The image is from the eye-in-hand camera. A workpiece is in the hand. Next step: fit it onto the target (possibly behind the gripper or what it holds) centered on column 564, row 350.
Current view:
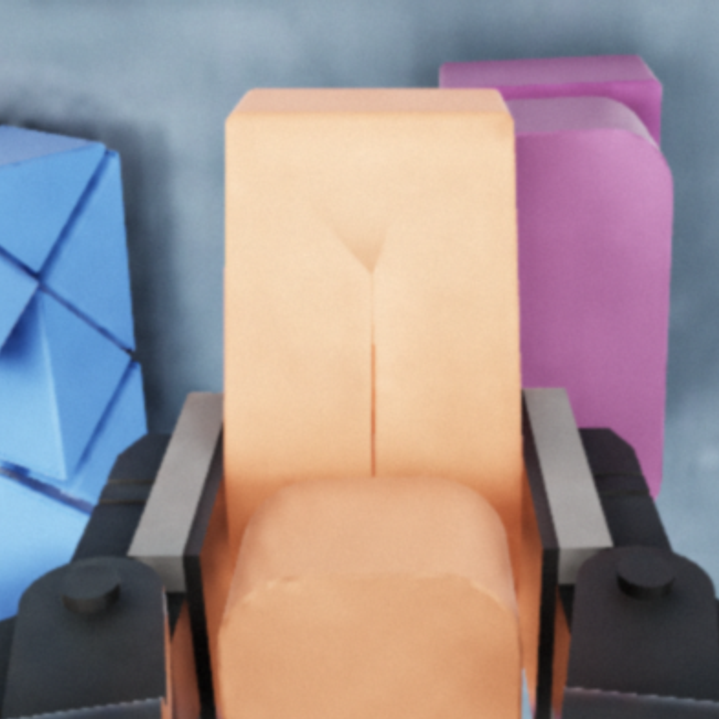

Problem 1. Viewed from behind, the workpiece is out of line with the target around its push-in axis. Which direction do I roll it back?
Counterclockwise
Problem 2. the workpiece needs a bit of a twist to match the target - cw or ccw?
ccw
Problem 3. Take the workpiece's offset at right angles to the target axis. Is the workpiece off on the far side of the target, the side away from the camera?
No
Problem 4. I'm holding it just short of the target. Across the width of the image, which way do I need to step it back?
To the right.
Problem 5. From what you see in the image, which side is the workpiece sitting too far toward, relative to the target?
The left
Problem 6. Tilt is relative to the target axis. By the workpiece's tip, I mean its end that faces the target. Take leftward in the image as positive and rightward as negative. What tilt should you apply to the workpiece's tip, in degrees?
-2°
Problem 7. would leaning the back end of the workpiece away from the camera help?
yes
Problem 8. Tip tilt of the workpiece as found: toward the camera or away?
As found, the tip is tilted 4° away from the camera.
